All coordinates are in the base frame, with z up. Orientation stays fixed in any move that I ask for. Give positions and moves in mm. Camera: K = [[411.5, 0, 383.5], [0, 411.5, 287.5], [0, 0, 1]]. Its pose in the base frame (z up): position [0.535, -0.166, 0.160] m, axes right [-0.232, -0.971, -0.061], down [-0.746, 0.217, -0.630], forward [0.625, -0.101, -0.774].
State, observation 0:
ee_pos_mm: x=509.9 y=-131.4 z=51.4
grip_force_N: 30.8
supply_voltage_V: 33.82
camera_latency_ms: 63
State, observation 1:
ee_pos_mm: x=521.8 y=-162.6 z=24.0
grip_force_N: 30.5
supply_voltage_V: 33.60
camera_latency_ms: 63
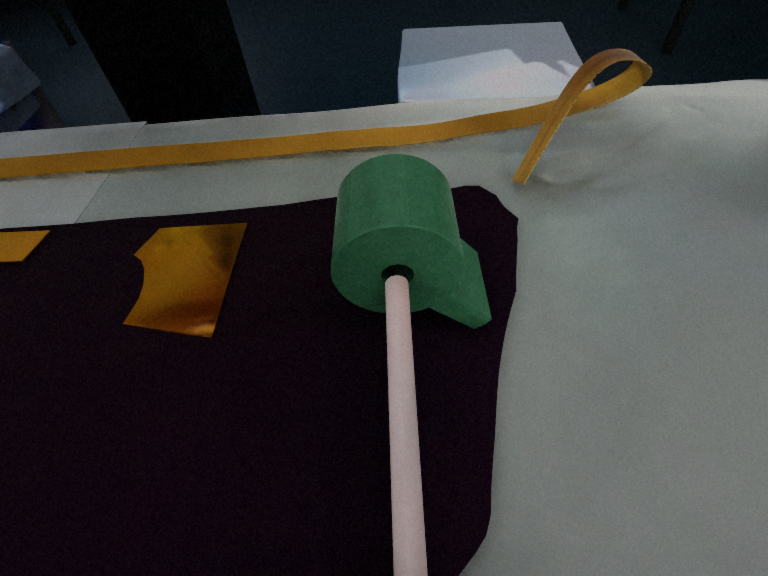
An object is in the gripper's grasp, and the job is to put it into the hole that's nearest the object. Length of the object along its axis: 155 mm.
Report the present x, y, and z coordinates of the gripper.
x=521.8 y=-162.6 z=24.0
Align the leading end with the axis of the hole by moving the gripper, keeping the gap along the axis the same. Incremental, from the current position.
x=-0.1 y=-0.5 z=0.1
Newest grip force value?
30.5 N
